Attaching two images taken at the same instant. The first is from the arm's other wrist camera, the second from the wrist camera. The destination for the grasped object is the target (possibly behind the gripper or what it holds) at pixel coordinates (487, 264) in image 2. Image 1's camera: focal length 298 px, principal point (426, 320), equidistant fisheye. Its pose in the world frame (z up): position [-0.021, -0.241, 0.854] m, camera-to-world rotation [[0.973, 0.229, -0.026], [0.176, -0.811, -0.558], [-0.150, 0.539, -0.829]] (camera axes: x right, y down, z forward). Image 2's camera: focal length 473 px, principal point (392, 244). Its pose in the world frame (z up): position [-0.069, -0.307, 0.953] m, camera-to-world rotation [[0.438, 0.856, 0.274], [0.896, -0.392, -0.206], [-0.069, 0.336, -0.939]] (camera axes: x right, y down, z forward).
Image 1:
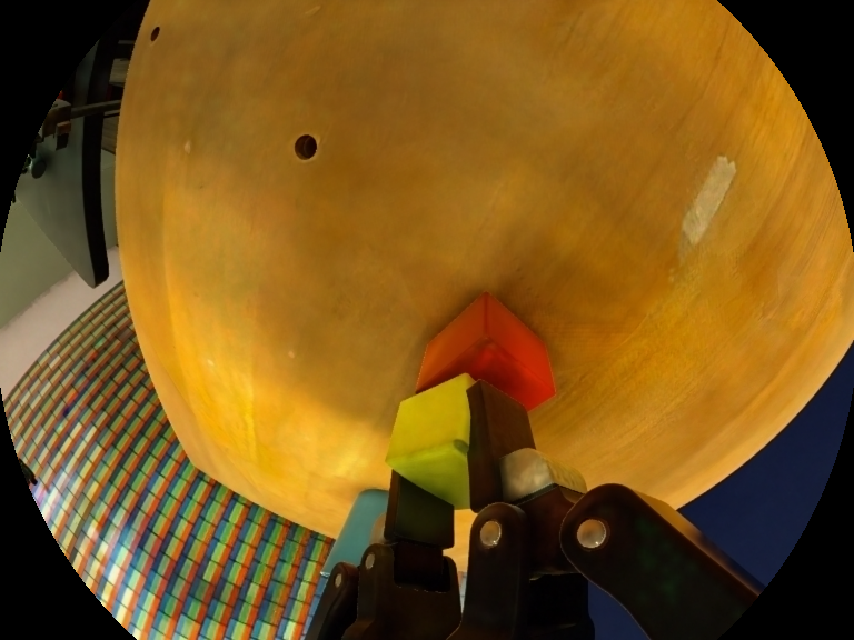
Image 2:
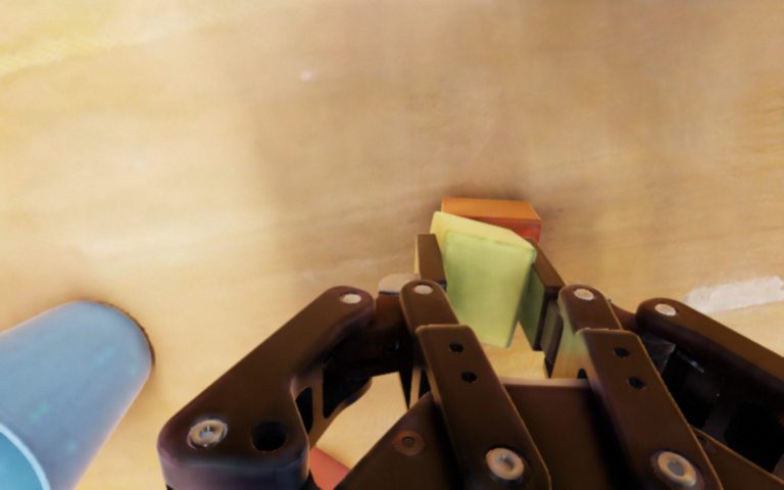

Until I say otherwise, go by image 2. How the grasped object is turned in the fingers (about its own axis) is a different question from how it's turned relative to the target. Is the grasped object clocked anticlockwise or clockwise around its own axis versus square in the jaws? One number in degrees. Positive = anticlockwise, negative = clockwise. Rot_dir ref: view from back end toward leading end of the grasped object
-8
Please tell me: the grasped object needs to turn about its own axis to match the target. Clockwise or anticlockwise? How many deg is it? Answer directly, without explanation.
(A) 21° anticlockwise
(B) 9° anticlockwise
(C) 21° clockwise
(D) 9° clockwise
B
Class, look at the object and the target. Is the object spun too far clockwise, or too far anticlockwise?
clockwise
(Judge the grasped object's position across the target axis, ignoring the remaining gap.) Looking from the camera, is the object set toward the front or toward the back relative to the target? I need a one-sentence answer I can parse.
It is set toward the front.
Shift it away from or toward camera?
Away
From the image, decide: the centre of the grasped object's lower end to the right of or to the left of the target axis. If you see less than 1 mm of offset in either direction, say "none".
left
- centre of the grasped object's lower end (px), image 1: (461, 416)
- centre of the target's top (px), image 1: (485, 396)
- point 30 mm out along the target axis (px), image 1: (483, 472)
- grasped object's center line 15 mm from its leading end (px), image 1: (454, 450)
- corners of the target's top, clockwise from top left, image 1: (411, 394), (486, 334), (559, 394), (484, 438)
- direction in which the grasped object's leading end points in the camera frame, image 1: [0.23, -0.49, 0.84]
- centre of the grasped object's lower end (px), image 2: (463, 262)
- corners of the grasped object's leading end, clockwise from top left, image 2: (434, 210), (513, 226), (490, 312), (415, 296)
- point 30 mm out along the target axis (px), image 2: (498, 298)
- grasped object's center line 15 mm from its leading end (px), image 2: (466, 274)
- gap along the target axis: 4.9 mm
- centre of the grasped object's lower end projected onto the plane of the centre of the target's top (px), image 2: (462, 257)
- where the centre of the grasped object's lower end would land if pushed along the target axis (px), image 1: (462, 405)
